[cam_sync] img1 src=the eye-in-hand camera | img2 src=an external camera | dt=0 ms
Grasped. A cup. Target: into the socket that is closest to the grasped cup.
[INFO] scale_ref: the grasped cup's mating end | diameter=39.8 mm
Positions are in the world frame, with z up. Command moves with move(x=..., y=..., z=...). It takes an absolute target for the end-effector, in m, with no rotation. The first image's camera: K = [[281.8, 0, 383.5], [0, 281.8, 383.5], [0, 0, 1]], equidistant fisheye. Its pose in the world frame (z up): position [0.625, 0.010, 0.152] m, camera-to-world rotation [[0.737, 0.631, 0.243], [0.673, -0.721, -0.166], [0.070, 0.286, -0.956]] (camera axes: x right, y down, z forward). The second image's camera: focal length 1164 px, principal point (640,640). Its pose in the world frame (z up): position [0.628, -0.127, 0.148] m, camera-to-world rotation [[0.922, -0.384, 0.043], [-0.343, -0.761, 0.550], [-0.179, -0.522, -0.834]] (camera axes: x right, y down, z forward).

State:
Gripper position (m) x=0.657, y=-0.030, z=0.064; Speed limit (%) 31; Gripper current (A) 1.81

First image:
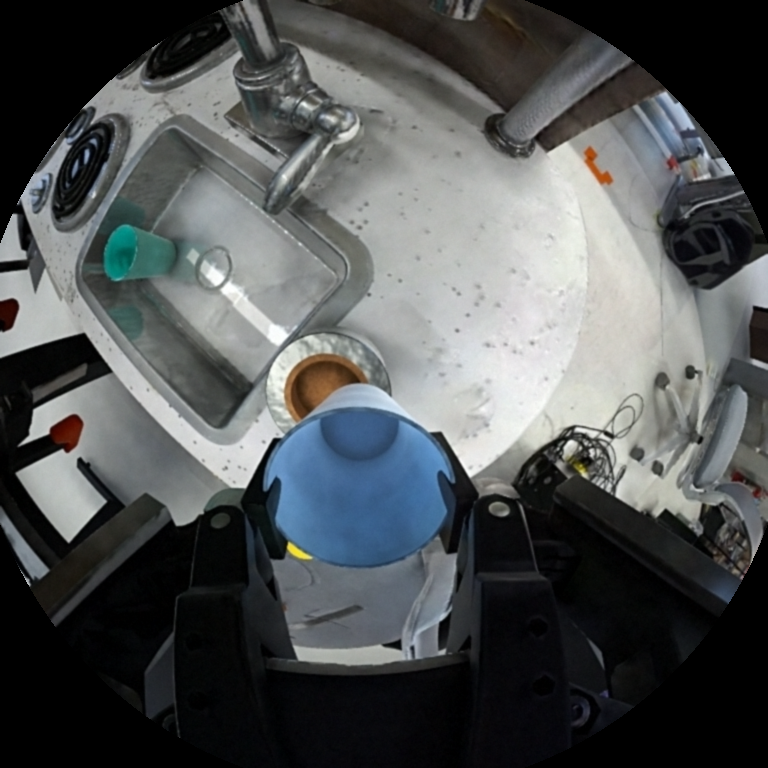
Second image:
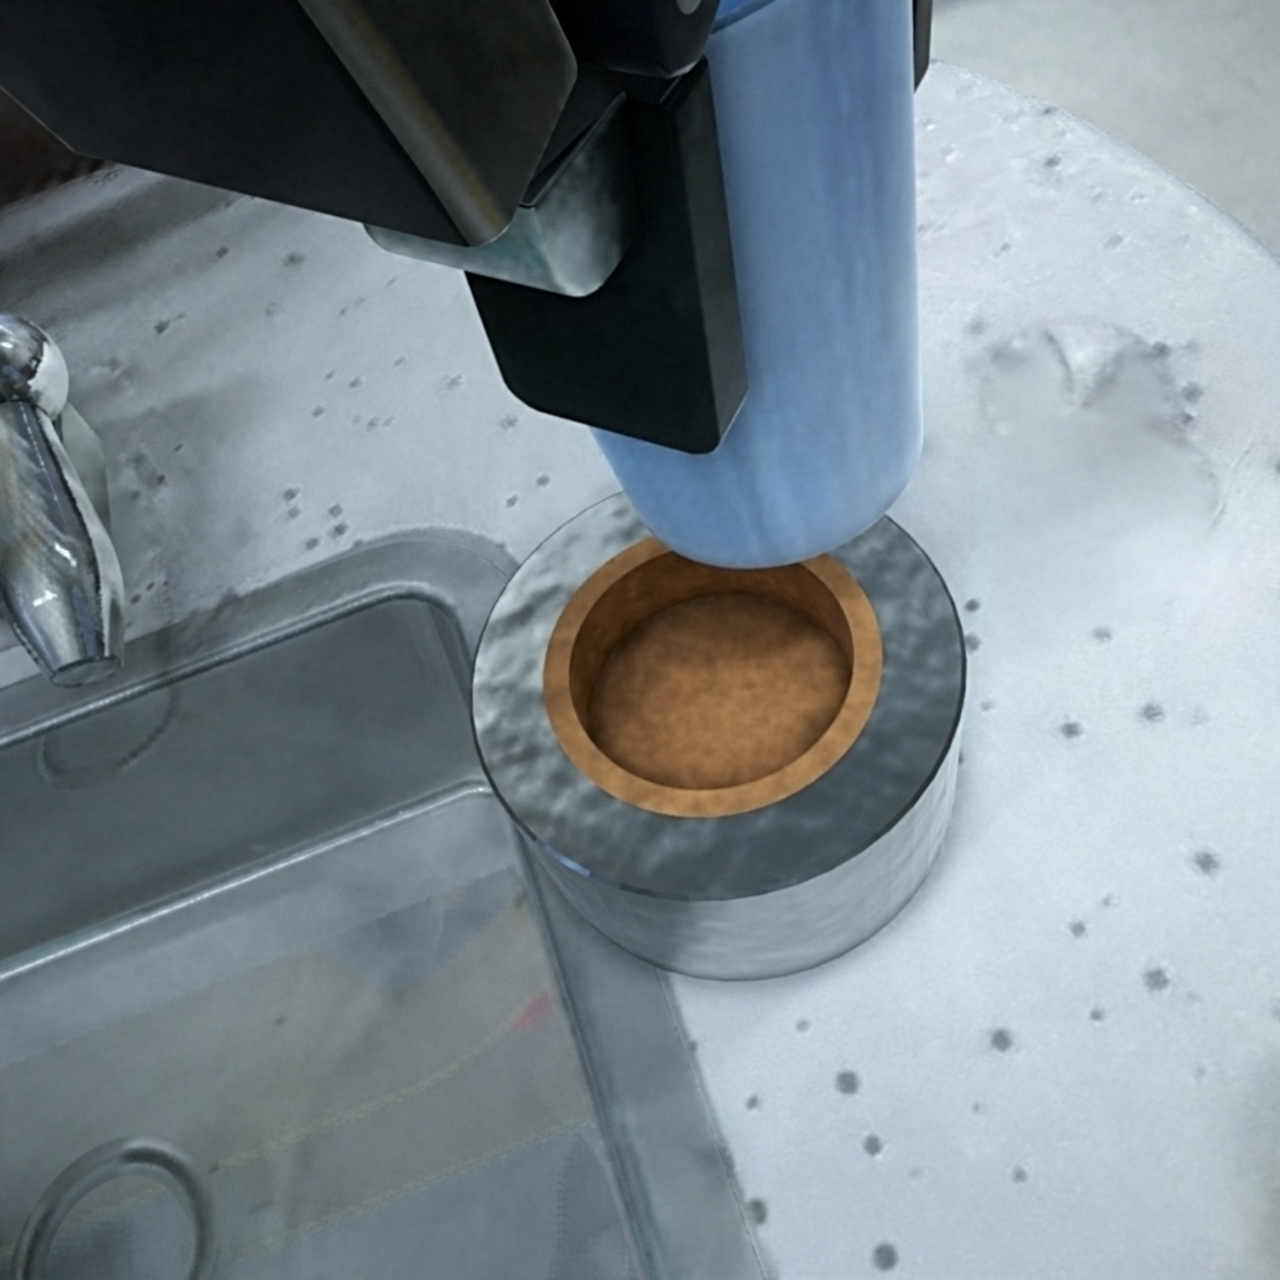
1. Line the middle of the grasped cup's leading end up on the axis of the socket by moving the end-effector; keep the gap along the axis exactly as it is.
move(x=0.641, y=-0.039, z=0.064)
